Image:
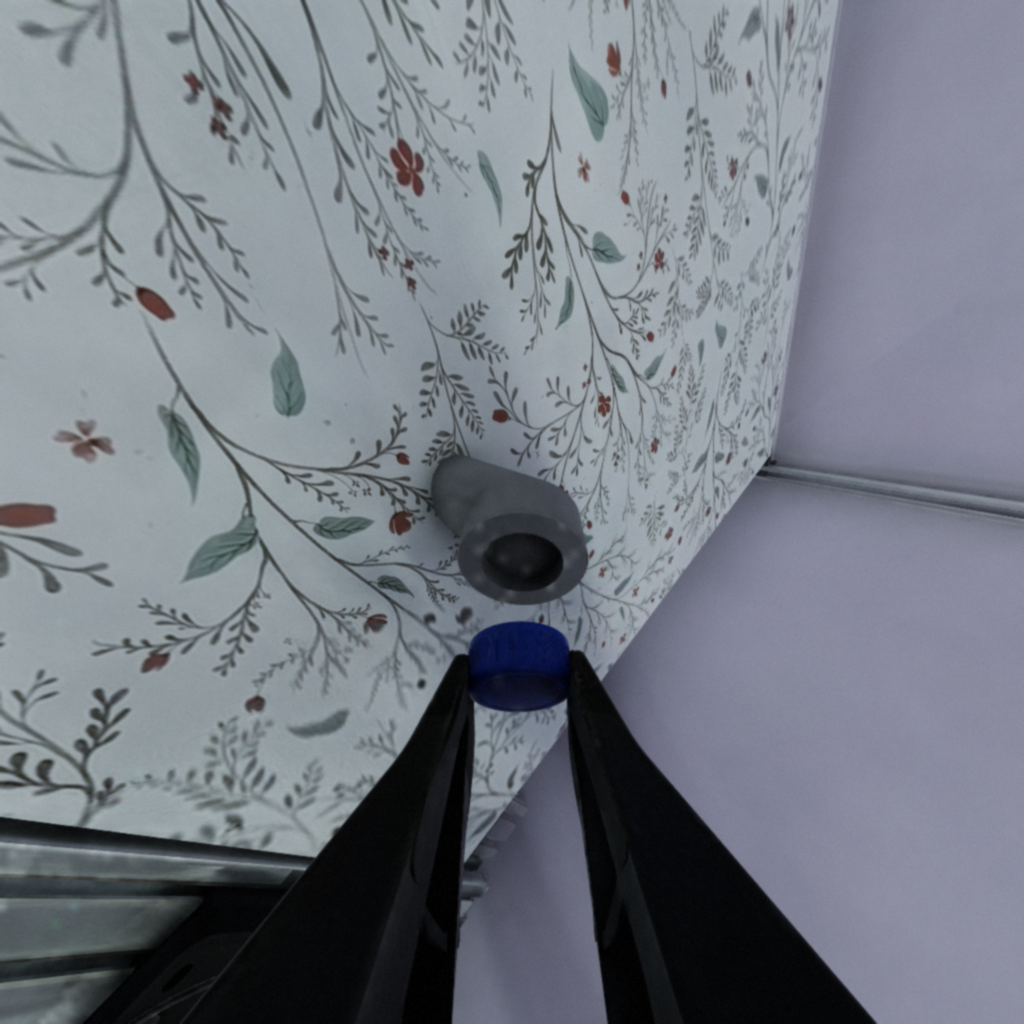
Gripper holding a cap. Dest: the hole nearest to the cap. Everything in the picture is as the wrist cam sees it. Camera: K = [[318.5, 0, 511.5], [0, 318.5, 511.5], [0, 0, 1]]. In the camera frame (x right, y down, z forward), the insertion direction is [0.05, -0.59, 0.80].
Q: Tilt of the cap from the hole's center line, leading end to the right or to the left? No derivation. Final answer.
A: left
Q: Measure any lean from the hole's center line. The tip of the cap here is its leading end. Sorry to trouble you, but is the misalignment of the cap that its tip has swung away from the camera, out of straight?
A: No
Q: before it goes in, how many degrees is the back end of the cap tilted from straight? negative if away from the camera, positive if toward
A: -2°
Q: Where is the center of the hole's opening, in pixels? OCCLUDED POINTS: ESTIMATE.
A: [521, 564]
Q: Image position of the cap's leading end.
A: [518, 649]
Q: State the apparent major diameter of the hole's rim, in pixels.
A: 82 px
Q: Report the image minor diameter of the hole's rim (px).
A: 58 px
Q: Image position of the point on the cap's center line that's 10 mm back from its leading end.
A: [519, 683]
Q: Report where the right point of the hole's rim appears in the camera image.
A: [563, 566]
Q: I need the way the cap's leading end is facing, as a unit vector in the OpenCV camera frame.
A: [-0.01, -0.63, 0.78]
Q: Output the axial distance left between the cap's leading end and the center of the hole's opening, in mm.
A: 35 mm
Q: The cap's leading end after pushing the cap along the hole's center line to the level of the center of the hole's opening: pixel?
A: [522, 565]
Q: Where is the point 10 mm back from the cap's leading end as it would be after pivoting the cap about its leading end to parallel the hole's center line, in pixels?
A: [517, 683]
